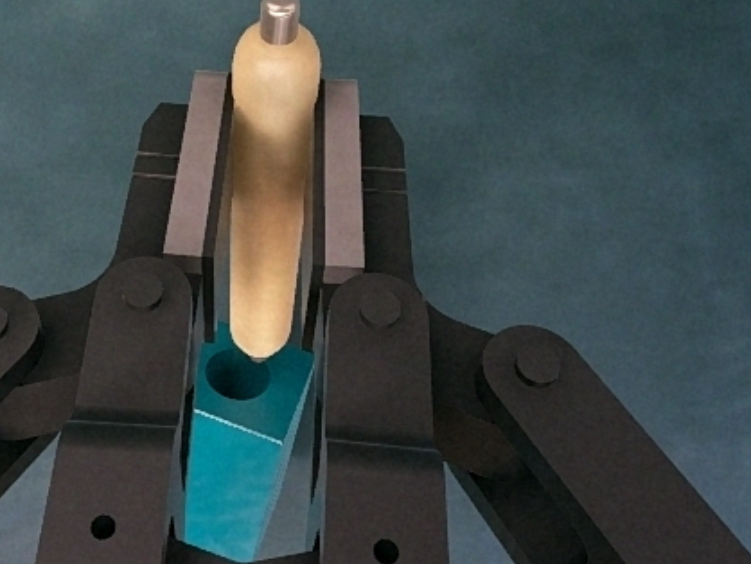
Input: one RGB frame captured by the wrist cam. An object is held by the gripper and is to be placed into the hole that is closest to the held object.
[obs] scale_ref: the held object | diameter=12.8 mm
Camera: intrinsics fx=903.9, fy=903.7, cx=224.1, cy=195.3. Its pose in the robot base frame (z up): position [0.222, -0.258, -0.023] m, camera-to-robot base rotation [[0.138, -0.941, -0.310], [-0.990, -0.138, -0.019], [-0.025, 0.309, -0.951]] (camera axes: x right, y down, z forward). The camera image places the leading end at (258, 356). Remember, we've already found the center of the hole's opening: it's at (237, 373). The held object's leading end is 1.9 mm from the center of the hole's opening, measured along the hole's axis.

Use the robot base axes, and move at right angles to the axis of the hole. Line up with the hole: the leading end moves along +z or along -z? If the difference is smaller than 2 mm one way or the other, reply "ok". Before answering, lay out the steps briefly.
Move right ≈ -3.6 mm, along [-0.03, -0.99, 0.10]
Move farther from the camera ≈ -4.6 mm, along [0.33, -0.10, -0.94]
z: -3.6 × 0.1 + -4.6 × -0.94 = 4.0 mm
=> +z
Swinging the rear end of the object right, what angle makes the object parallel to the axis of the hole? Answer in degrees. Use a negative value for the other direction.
4
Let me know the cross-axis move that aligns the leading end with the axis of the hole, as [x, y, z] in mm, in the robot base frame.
[-1.4, 4.1, 4.0]
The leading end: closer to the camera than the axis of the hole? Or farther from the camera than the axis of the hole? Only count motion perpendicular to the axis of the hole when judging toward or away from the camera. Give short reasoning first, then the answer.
Leading end at (258, 356), hole at (237, 373)
Gap along the axis ≈ 1.9 mm
Pushed straight in, it lands at (257, 361)
Its miss has a component of 15.8 px farther from the camera
Scale that way ≈ 3.44 px/mm
Offset = 15.8 / 3.44 = 4.6 mm
=> Farther
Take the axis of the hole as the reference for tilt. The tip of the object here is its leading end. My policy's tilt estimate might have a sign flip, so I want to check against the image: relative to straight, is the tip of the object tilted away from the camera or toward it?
The tip is tilted away from the camera.
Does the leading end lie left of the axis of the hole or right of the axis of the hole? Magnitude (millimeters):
3.6 mm right
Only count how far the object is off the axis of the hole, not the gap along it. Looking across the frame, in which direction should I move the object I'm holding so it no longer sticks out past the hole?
To the left.
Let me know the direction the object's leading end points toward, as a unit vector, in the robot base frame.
[-0.83, -0.10, -0.55]
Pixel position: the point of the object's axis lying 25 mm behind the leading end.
(262, 294)
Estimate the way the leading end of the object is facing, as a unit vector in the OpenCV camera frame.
[0.00, 0.63, 0.78]
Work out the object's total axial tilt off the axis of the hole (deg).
15
